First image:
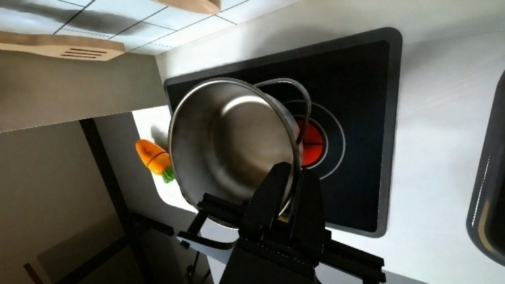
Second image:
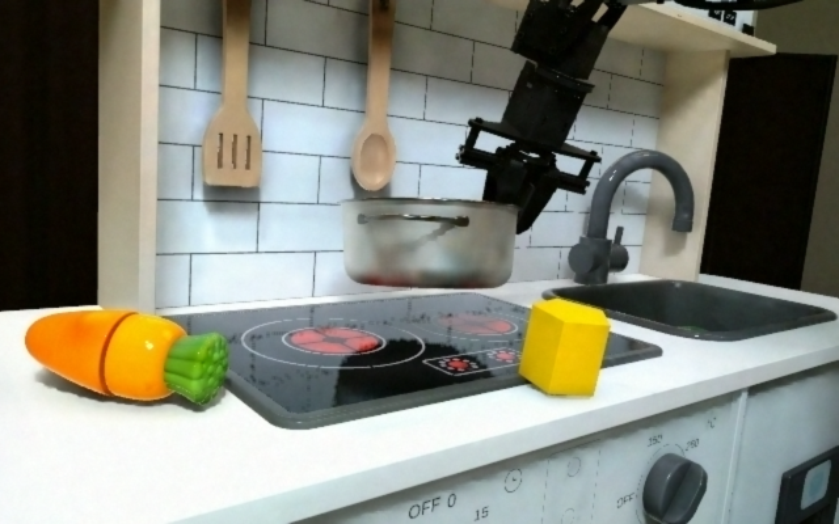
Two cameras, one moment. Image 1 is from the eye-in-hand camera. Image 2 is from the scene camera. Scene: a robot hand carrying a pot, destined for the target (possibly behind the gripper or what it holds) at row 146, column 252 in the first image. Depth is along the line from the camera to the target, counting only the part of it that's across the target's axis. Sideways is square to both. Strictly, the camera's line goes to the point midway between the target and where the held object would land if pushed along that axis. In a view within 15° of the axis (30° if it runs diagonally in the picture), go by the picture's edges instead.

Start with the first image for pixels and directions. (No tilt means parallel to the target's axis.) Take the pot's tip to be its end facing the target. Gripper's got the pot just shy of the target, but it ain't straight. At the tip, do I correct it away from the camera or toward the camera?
Toward
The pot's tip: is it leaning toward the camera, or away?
away
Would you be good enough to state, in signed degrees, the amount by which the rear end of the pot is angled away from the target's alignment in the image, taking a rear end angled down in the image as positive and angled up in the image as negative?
-5°
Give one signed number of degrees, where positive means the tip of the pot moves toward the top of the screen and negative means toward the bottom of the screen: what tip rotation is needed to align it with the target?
5
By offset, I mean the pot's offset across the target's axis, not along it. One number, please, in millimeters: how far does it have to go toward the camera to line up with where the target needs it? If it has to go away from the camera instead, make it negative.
-19.8 mm
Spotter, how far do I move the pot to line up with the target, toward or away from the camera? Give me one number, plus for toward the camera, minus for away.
-19.8 mm
